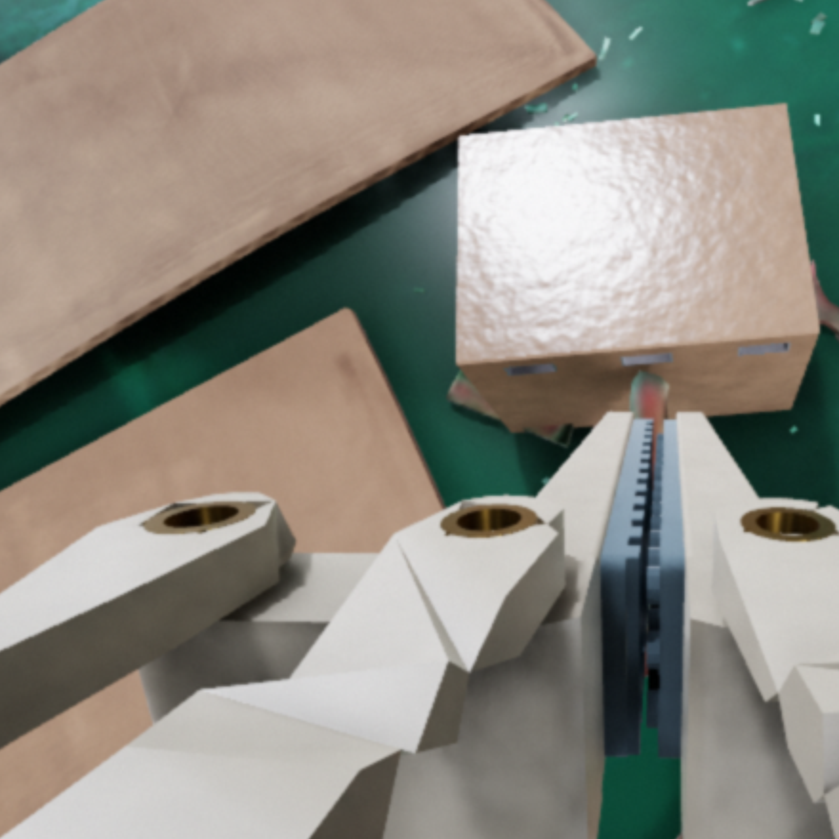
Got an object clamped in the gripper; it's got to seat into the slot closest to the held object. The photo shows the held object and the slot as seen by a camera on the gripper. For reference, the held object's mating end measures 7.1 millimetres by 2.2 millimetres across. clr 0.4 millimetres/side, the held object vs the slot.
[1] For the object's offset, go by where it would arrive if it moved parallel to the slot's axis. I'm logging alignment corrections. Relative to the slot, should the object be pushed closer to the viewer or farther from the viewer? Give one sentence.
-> It should be pushed closer to the viewer.
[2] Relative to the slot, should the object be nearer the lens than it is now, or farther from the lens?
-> Nearer
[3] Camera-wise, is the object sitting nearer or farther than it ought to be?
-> farther
